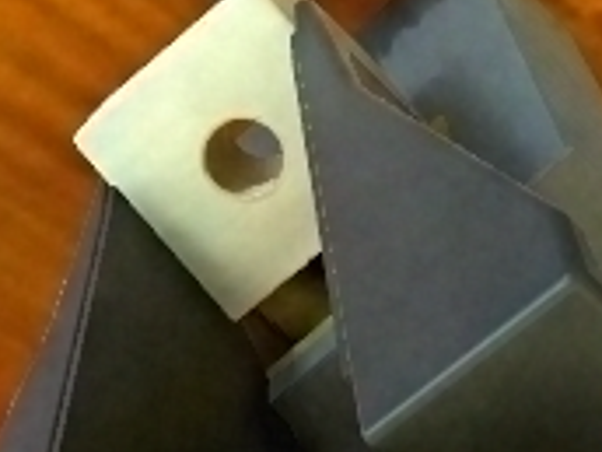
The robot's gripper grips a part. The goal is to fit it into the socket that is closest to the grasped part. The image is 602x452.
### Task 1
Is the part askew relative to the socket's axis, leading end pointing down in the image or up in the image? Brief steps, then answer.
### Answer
Leading end at (332, 227)
30 mm back along its center line: (174, 45)
If it were straight, that would be at (160, 77)
The difference has a component of 34.7 px up in the image
At about 8.38 px/mm, that's 34.7 / 8.38 = 4.1 mm
Its rear end leans asin(4.1 / 30) = 8° that way, so its leading end points down in the image
=> down
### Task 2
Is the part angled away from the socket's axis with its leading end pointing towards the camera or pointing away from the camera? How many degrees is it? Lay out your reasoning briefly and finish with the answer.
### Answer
If it were straight, the part would be seen about 63° from end-on
It's seen about 78° from end-on
Its rear end leans 78 - 63 = 15° away from the camera, so its leading end points towards the camera
=> towards, 15°
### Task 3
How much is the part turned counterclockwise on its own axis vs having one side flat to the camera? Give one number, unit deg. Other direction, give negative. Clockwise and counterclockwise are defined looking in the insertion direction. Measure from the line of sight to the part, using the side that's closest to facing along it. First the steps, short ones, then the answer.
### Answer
Across its leading end, its midline runs from (242, 300) to (424, 151)
Square to the camera, that would run from (239, 314) to (421, 142)
So it's rolled about 19° clockwise
=> -19
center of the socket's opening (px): (338, 259)
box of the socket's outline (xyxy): [241, 138, 446, 388]
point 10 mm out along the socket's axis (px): (282, 212)
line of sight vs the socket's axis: 62°
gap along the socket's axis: 3.5 mm
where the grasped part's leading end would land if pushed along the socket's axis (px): (351, 243)
